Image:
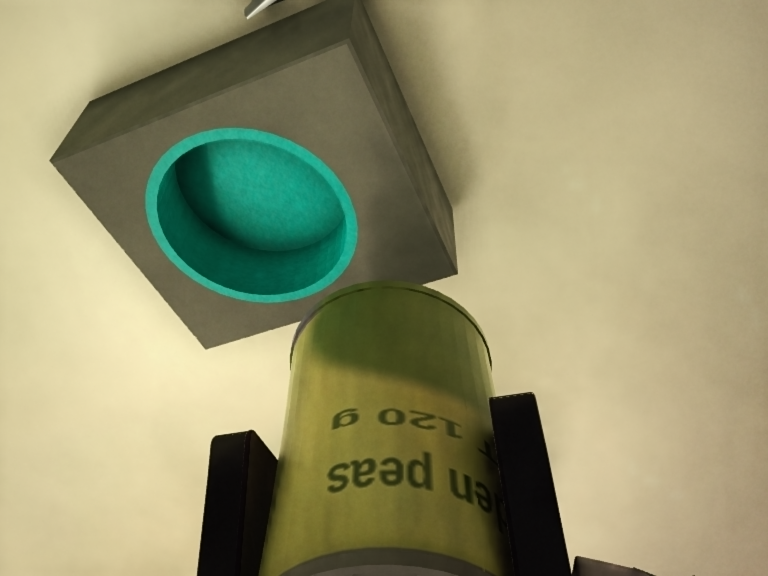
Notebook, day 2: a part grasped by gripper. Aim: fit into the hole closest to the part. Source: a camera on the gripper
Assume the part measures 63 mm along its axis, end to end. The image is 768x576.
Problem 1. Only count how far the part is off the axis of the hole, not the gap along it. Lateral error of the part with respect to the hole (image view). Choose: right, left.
Right
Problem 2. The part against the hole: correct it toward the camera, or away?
toward the camera
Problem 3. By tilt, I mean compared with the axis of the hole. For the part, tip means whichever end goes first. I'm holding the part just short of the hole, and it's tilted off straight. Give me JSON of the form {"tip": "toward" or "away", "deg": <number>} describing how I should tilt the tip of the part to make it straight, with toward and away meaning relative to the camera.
{"tip": "toward", "deg": 6.3}
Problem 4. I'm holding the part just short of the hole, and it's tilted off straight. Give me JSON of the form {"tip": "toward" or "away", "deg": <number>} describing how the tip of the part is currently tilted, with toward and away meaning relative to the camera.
{"tip": "away", "deg": 6.3}
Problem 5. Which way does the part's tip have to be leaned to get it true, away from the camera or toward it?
Toward
